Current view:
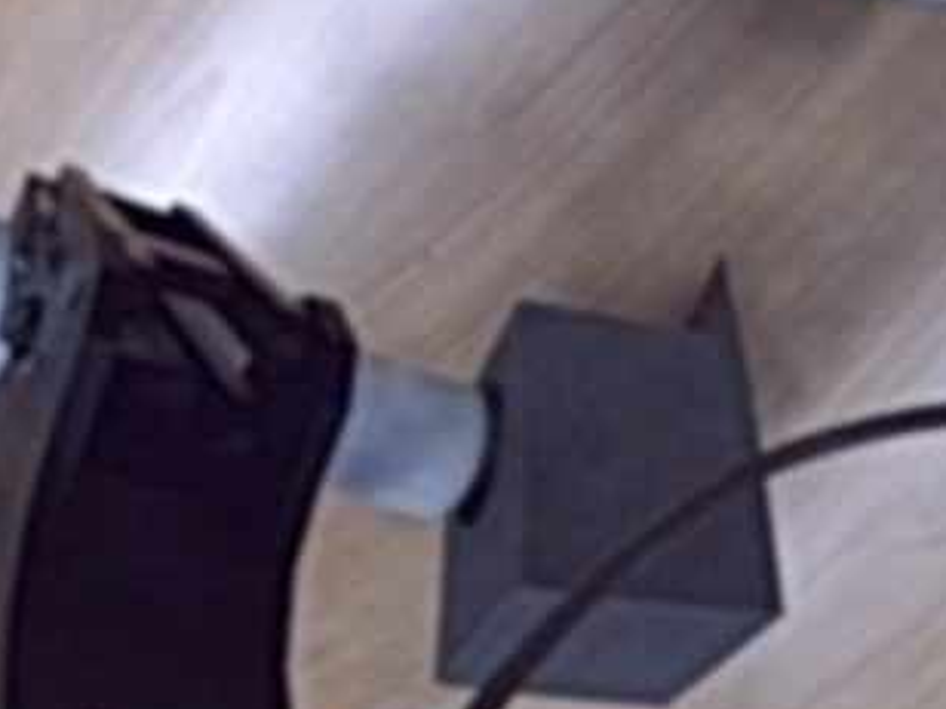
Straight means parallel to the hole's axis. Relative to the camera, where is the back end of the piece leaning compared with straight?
Toward the camera
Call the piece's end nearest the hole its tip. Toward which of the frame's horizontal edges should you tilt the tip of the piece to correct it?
Toward the top edge
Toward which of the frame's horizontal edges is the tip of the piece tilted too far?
Toward the bottom edge
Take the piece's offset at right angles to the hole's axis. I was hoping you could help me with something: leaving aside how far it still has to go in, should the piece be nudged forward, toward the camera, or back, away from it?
back
